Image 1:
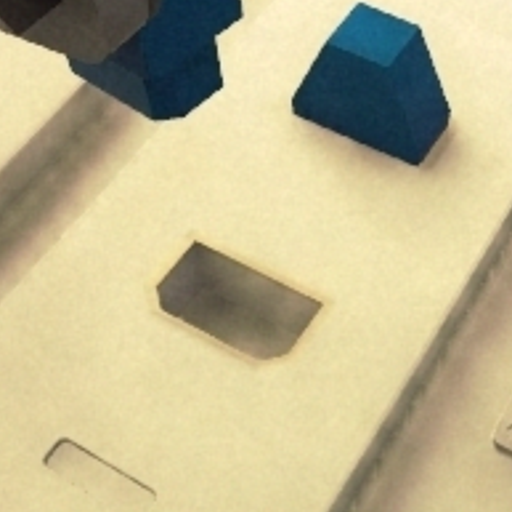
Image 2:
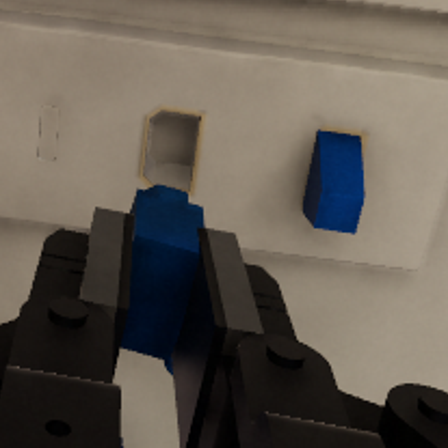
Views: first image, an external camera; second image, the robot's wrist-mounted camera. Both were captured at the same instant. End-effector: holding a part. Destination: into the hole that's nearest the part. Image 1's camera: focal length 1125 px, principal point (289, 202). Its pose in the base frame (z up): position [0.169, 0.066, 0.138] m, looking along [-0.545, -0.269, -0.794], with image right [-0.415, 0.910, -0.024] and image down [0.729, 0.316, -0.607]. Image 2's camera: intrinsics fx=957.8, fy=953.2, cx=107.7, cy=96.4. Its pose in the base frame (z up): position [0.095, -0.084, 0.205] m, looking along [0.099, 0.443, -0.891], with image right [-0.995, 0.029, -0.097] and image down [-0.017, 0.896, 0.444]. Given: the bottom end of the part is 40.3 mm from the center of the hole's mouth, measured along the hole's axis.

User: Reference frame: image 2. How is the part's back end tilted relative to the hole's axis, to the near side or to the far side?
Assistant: Near side
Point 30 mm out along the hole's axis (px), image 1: (217, 152)
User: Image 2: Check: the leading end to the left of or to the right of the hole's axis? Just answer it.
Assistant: Left
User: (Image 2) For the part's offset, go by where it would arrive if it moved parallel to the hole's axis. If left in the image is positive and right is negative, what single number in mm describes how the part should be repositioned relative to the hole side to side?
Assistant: -2.0 mm
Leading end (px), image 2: (154, 224)
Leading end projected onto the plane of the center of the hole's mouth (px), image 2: (163, 123)
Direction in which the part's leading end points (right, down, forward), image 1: [0.10, 0.67, 0.73]
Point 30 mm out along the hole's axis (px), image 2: (164, 225)
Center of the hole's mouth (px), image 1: (234, 302)
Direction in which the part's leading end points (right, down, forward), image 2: [0.05, -0.34, 0.94]
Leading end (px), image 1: (140, 75)
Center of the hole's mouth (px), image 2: (170, 151)
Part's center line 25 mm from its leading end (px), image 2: (153, 296)
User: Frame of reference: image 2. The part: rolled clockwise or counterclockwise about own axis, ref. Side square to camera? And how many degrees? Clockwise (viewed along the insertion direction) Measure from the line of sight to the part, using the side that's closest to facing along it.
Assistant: Clockwise, 16.4°
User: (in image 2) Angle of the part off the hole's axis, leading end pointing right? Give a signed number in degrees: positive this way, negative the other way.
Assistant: -2.3
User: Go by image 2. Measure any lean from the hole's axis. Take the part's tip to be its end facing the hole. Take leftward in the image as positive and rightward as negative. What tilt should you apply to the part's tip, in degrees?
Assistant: -2.3°
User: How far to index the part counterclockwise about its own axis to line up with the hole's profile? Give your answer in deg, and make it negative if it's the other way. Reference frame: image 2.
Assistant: 10.9
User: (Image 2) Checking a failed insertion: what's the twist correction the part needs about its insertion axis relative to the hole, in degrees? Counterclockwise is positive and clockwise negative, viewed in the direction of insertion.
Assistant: 10.9°
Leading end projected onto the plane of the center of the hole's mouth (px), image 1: (180, 292)
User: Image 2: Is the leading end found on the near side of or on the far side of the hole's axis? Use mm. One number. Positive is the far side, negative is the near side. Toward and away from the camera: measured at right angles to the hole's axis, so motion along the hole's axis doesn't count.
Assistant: -7.0
